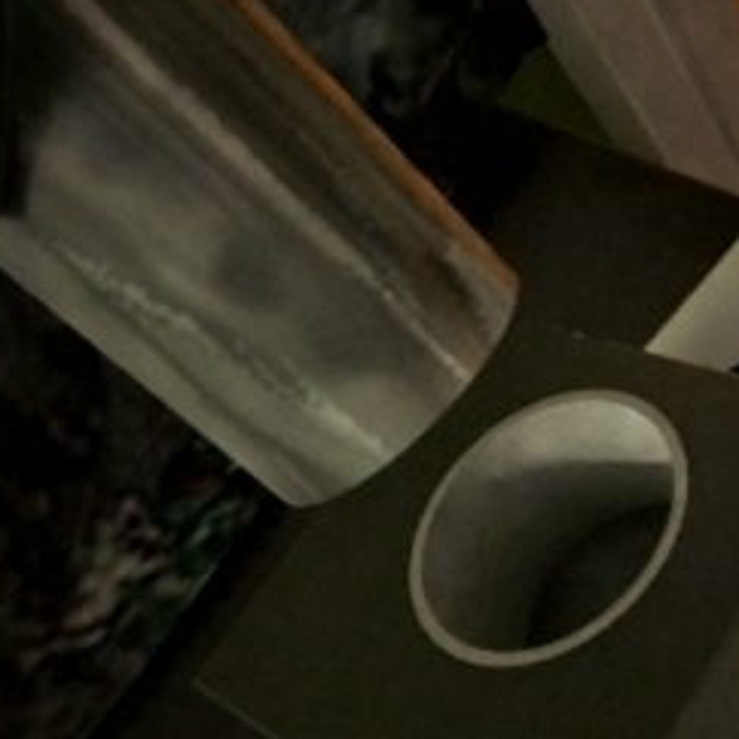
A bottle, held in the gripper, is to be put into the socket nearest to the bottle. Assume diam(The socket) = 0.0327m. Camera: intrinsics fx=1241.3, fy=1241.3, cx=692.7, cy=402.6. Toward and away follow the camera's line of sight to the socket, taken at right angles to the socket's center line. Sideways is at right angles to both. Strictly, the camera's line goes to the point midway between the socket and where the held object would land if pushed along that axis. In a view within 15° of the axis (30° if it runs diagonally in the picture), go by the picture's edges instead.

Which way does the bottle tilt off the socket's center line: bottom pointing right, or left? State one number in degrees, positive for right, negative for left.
2
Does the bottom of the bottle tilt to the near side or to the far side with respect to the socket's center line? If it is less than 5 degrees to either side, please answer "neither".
near side
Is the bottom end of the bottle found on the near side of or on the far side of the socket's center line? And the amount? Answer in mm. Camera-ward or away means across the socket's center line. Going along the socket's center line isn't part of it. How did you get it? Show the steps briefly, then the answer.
Bottom at (396,379), socket at (543,518)
Gap along the axis ≈ 25.2 mm
Pushed straight in, it lands at (523,507)
Its miss has a component of 22.5 px to the far side
Scale that way ≈ 6.11 px/mm
Offset = 22.5 / 6.11 = 3.7 mm
=> far side, 3.7 mm
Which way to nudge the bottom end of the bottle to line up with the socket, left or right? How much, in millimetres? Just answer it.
right, 0.7 mm
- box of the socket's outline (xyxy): [421, 400, 674, 652]
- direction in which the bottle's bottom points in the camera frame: [0.59, 0.65, 0.48]
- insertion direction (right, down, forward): [0.42, 0.57, 0.71]
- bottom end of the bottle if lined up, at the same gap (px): (416,390)
